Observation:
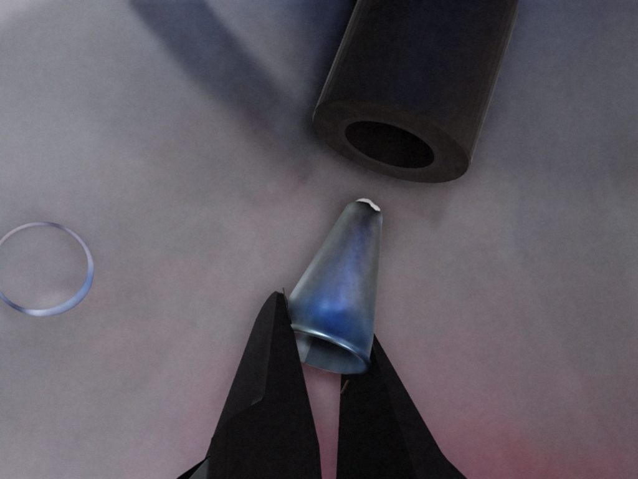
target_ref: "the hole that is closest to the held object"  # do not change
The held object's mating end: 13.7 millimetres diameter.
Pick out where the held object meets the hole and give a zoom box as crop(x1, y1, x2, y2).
crop(150, 110, 510, 470)
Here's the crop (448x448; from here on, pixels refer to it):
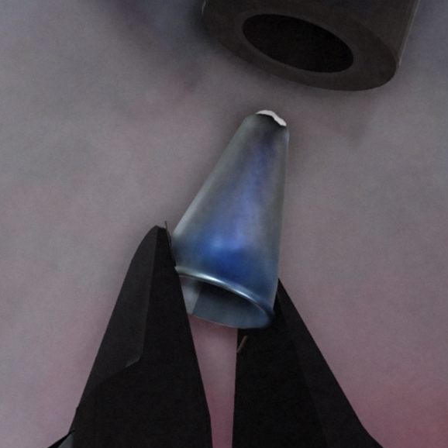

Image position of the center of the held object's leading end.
(270, 116)

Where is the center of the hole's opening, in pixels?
(297, 44)

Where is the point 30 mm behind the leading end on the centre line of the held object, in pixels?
(209, 298)

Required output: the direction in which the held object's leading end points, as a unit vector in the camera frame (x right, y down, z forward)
[0.31, -0.84, 0.44]

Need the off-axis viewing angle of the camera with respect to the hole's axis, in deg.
66 degrees

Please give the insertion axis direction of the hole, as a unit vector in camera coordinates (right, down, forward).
[0.34, -0.91, 0.23]

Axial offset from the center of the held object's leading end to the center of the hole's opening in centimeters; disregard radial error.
1.00 cm

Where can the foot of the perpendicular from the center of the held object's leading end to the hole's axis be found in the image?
(275, 105)

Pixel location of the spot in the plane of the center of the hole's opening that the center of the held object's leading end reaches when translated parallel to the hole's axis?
(291, 58)

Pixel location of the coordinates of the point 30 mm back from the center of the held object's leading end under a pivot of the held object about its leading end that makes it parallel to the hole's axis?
(204, 304)

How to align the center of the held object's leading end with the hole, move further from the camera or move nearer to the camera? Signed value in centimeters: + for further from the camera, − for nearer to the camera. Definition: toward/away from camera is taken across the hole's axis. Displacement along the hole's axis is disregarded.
-0.58

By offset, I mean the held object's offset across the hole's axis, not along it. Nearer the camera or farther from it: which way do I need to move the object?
Nearer the camera.

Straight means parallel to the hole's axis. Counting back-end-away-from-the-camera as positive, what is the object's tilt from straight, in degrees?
-13 degrees

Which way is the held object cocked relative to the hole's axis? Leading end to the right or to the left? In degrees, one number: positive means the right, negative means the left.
-1
